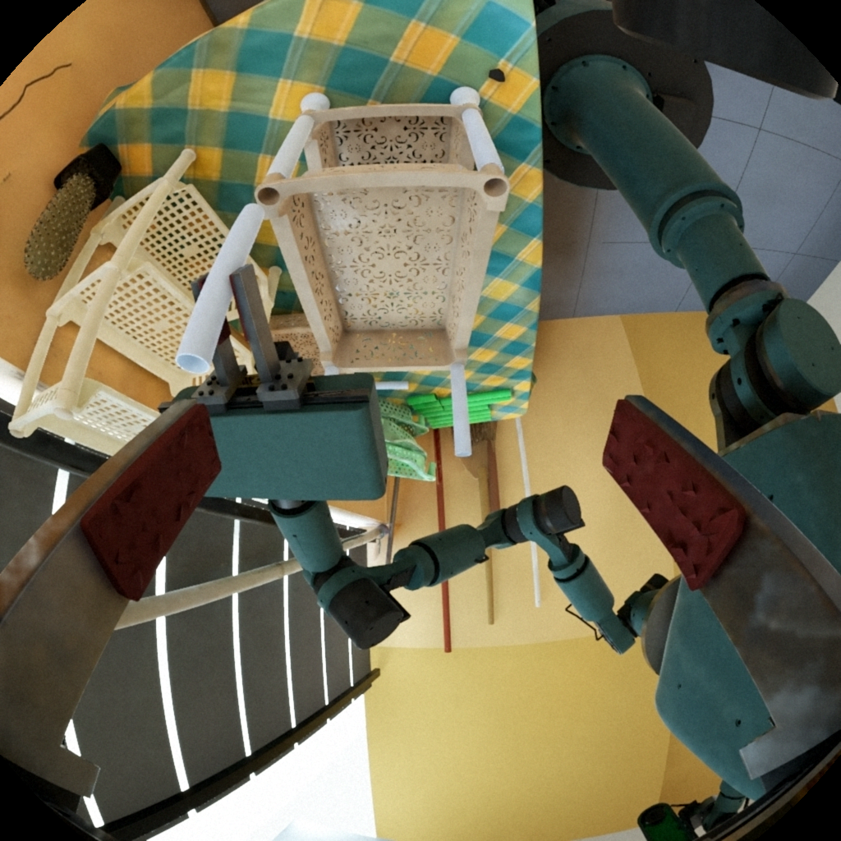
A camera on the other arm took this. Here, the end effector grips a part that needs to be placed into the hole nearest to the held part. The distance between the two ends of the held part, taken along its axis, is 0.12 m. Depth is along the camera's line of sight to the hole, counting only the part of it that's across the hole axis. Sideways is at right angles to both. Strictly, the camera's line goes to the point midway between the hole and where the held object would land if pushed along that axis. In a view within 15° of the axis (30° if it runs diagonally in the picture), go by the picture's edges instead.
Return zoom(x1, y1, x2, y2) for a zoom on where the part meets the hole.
zoom(200, 170, 320, 290)
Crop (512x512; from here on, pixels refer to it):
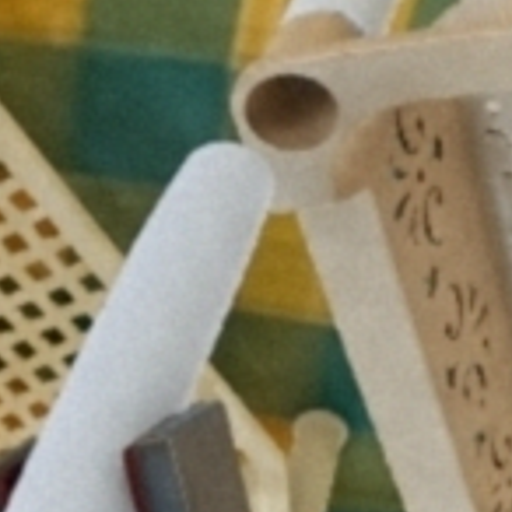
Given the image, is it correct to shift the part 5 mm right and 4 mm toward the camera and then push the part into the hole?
Not yet. Swing the part's tail end 3 deg right, pivoting on its leading end. Then make that move, and push it straight in.
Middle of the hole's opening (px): (291, 112)
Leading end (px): (228, 180)
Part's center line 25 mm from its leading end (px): (181, 277)
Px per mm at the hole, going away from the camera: 4.9
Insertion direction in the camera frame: [-0.03, -0.93, 0.36]
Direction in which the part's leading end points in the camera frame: [-0.01, -0.92, 0.40]
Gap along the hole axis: 16 mm
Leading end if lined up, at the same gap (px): (267, 170)
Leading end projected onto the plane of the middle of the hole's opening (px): (254, 121)
